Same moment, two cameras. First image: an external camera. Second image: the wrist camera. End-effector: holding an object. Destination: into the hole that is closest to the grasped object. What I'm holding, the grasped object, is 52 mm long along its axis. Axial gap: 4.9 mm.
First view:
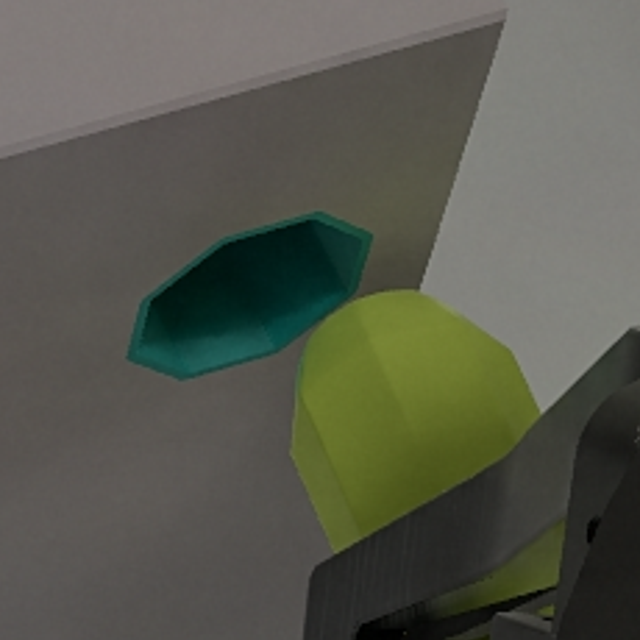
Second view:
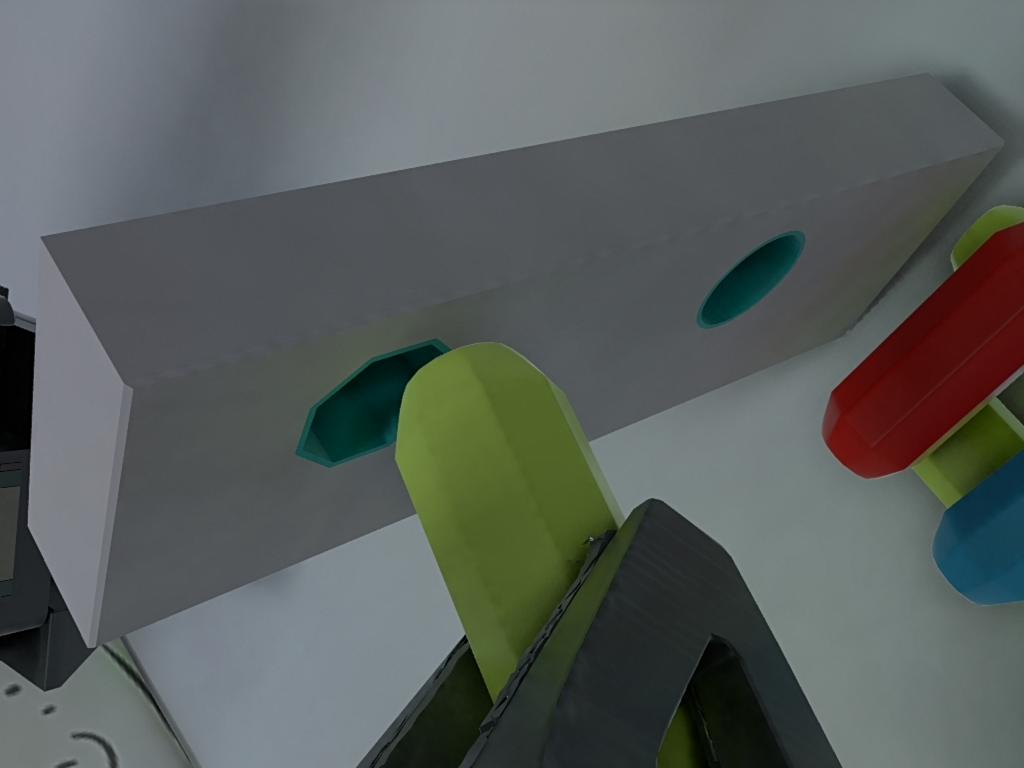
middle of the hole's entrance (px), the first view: [250, 296]
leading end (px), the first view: [373, 341]
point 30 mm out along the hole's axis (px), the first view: [401, 594]
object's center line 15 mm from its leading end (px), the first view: [434, 475]
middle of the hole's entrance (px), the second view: [380, 405]
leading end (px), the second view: [458, 373]
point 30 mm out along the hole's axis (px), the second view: [524, 615]
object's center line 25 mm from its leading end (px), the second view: [548, 576]
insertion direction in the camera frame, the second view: [-0.56, -0.74, 0.38]
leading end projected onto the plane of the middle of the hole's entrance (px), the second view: [434, 341]
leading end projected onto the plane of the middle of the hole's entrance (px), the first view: [349, 295]
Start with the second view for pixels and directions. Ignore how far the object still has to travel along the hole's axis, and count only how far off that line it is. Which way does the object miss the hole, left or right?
right
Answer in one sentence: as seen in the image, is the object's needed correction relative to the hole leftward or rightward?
Its needed correction is leftward.
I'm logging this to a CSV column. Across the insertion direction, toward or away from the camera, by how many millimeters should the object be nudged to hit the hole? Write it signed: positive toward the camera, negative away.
-6
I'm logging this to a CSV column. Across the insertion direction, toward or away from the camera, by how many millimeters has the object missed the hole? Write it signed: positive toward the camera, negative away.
6
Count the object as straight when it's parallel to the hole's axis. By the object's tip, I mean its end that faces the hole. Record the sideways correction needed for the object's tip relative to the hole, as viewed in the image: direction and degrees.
Left, 11.2°
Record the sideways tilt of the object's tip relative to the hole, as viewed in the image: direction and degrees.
Right, 11.2°
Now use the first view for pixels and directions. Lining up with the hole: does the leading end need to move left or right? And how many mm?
left, 7 mm
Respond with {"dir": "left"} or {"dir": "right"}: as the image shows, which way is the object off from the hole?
{"dir": "right"}
